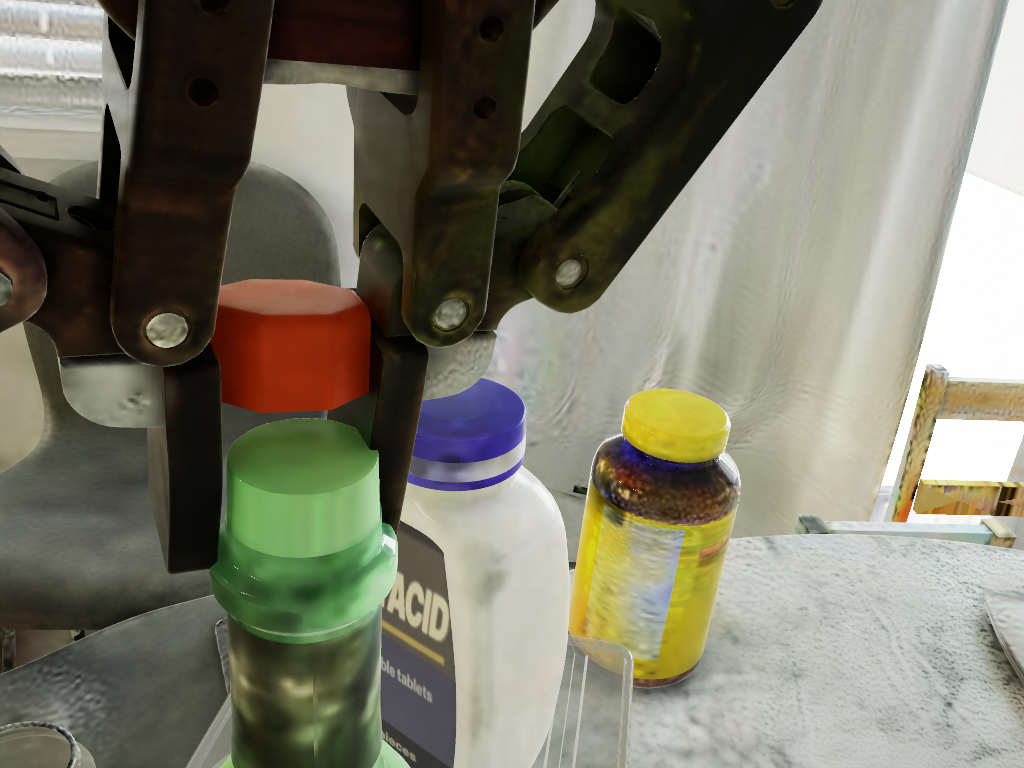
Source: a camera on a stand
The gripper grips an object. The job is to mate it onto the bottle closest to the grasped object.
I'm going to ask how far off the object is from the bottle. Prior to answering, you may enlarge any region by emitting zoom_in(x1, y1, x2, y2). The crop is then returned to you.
zoom_in(140, 250, 460, 570)
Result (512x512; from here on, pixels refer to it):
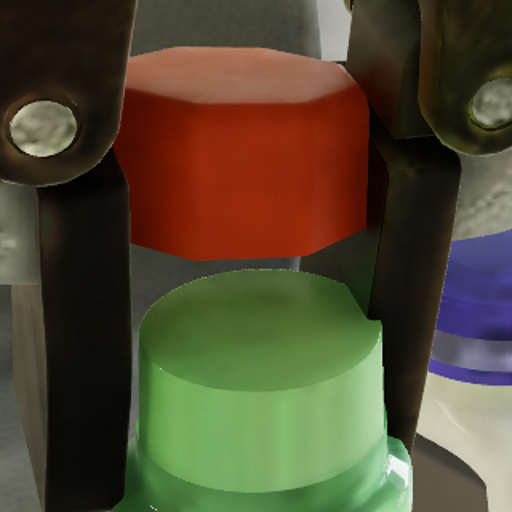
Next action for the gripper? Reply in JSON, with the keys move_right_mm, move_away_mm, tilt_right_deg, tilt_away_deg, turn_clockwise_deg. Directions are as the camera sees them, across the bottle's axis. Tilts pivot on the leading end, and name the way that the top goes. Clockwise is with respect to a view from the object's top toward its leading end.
{"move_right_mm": 2.5, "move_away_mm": -6.6, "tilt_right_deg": -2, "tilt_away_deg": -8, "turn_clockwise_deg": 0}
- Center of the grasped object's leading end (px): (231, 214)
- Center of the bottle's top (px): (262, 325)
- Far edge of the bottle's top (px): (259, 266)
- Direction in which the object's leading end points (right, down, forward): [-0.08, 0.94, 0.32]
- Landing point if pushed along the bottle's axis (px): (234, 290)
